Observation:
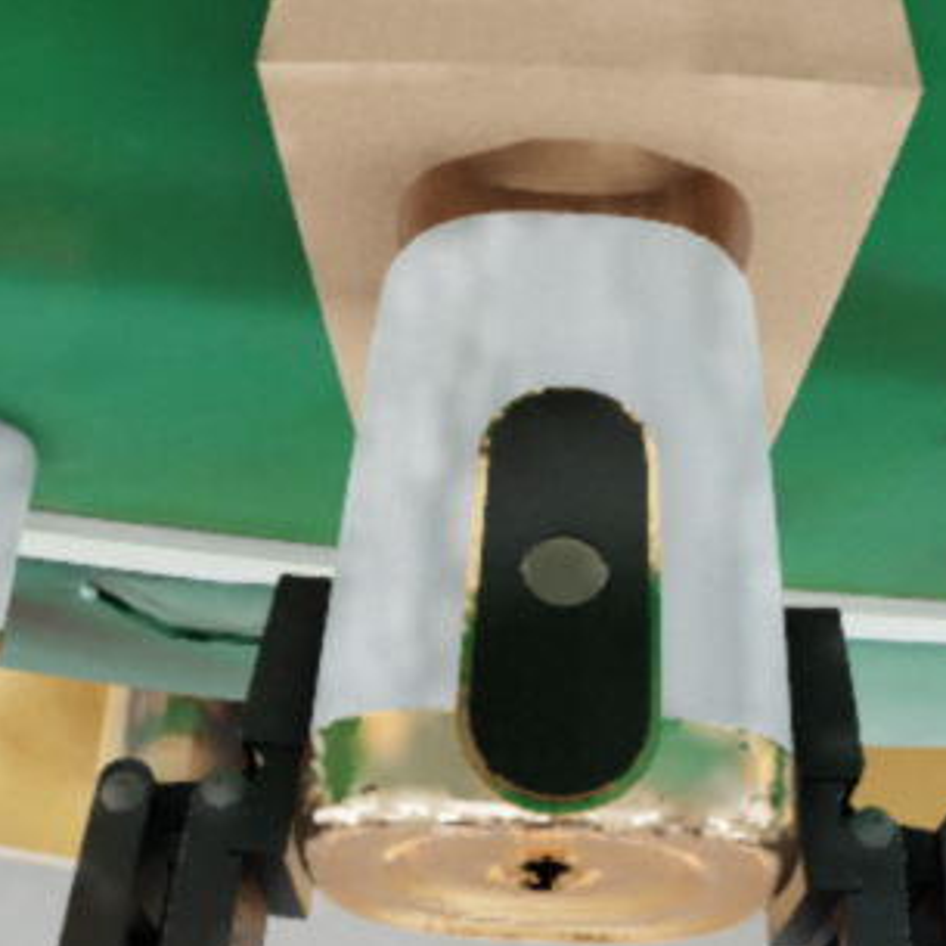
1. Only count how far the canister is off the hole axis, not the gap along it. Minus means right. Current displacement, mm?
0.9 mm
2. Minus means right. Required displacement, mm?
-0.9 mm
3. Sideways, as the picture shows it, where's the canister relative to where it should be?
Too far left
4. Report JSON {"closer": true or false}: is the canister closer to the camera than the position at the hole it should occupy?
{"closer": true}
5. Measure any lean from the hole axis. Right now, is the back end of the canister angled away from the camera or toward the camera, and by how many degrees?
Toward the camera, 11 degrees
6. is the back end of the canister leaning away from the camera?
no
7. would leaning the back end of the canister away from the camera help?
yes
